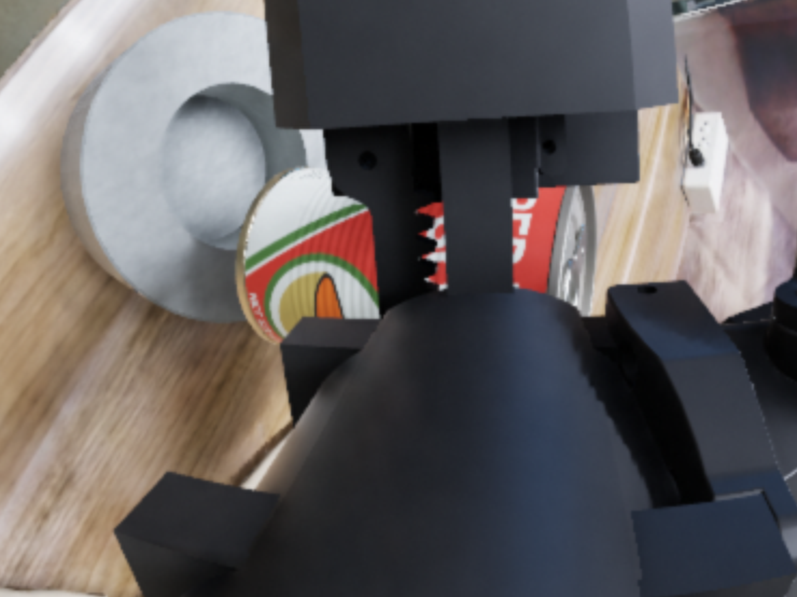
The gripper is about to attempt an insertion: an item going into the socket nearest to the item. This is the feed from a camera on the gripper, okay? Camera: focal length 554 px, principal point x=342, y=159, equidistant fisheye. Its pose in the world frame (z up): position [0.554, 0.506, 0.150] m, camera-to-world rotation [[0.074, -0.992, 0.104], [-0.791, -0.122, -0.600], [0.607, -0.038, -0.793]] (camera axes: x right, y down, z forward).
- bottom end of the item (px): x=298, y=257
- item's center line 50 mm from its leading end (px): x=420, y=273
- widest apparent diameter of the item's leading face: 179 px
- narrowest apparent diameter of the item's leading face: 111 px
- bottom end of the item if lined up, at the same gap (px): x=273, y=163
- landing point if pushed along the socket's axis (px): x=260, y=249
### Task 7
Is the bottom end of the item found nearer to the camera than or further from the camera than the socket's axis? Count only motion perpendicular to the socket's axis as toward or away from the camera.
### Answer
further
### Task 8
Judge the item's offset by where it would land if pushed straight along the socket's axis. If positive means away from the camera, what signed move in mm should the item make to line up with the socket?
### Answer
-13 mm
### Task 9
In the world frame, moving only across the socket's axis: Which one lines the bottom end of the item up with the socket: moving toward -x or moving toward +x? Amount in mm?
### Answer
+x, 33 mm
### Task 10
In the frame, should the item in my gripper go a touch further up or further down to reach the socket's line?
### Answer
up
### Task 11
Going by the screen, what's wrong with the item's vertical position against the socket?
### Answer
It's low
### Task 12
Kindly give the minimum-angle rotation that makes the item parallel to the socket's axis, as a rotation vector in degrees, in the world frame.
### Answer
[-19, 0, 0]
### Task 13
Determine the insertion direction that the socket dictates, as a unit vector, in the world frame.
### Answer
[0.00, 0.00, -1.00]
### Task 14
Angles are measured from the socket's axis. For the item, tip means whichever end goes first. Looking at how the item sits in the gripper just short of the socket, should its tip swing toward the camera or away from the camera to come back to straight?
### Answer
Its tip should swing 18.9° away from the camera.
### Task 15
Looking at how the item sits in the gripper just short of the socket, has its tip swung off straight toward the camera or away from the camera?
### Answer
Its tip has swung 18.9° toward the camera.
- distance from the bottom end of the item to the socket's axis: 36 mm
